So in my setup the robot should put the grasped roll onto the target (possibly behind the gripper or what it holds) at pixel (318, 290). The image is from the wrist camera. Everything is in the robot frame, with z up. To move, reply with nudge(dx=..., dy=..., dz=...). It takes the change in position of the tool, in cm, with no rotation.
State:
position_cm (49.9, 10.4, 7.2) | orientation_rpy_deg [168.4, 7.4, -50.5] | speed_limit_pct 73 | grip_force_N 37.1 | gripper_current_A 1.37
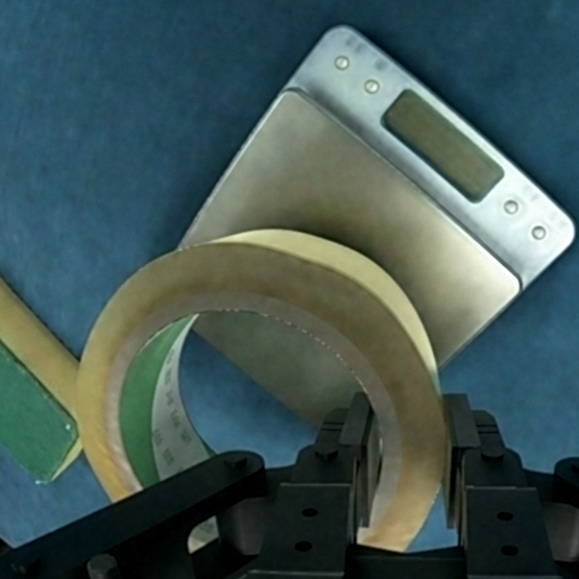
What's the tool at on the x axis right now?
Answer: 49.9
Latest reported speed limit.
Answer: 73%
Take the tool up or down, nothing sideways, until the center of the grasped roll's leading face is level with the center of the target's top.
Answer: nudge(dx=0.0, dy=0.0, dz=-1.7)
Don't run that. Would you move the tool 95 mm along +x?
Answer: nudge(dx=9.5, dy=0.0, dz=0.0)
